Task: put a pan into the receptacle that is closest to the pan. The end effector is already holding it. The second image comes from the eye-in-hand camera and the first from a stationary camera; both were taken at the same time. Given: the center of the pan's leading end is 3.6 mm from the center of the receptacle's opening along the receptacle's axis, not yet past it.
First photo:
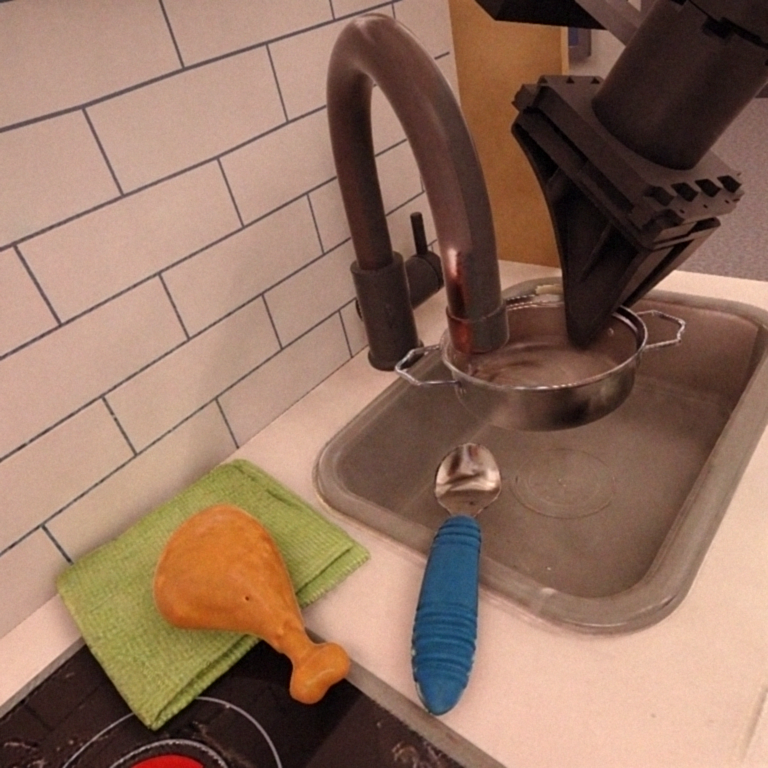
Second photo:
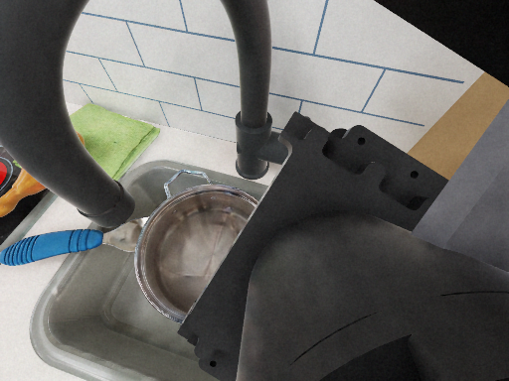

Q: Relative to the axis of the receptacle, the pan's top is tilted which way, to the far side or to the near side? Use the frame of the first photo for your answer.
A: Far side
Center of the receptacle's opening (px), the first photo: (558, 391)
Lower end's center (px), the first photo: (541, 386)
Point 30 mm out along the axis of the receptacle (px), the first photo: (556, 343)
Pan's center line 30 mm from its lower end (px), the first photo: (538, 336)
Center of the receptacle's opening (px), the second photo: (215, 266)
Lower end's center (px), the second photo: (213, 255)
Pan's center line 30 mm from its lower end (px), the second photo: (211, 244)
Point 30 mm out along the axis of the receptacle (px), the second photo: (209, 257)
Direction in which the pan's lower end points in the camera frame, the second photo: [-0.11, 0.52, 0.85]
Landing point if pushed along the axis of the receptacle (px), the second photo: (213, 256)
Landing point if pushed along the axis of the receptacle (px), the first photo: (542, 392)
